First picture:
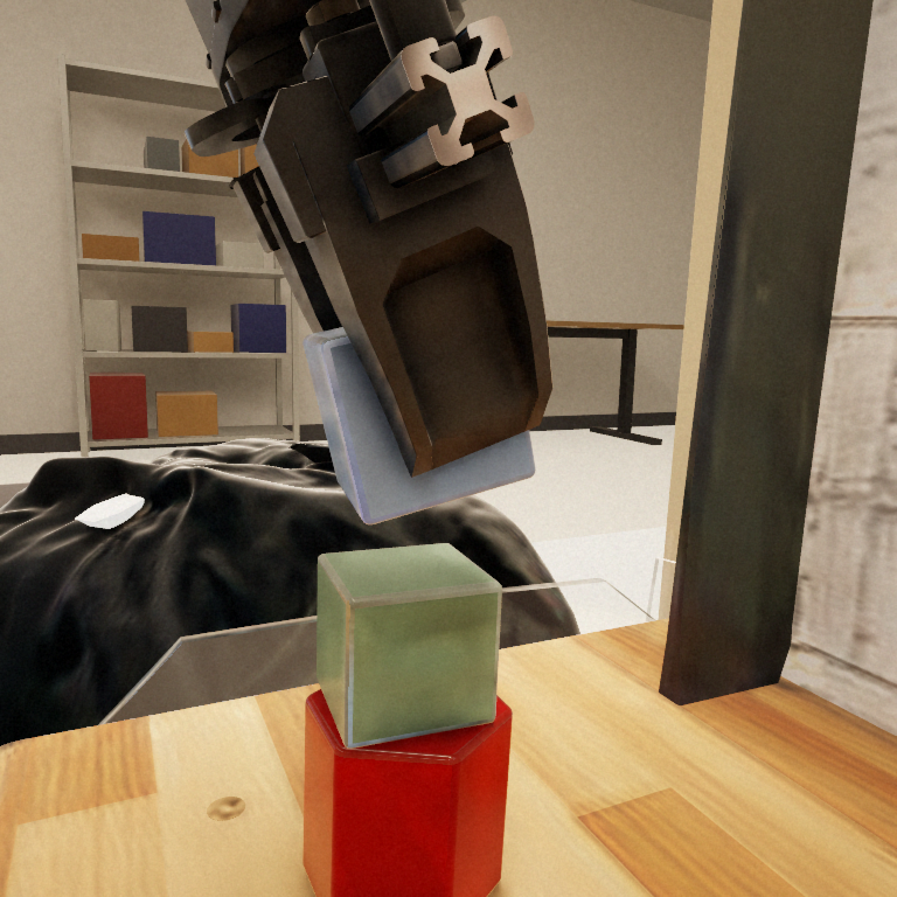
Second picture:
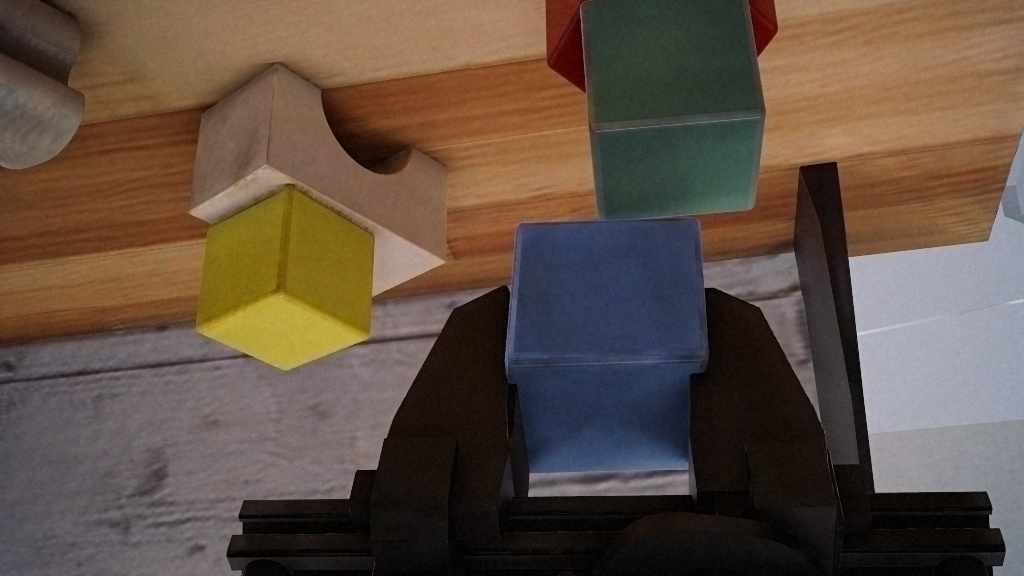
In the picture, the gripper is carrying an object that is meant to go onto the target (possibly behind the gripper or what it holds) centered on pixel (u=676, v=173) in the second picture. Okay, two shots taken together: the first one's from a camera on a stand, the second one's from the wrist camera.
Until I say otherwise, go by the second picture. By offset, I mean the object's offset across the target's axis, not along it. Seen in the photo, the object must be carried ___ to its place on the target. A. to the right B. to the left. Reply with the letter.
A
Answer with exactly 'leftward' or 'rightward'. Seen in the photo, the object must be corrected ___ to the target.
rightward
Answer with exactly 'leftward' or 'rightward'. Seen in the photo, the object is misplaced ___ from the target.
leftward
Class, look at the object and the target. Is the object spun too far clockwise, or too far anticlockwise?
clockwise
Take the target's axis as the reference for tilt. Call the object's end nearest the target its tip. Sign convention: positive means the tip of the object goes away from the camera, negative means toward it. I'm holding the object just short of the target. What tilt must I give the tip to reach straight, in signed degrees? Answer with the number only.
-14
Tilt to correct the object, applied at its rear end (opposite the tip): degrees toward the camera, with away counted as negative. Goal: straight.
-14°
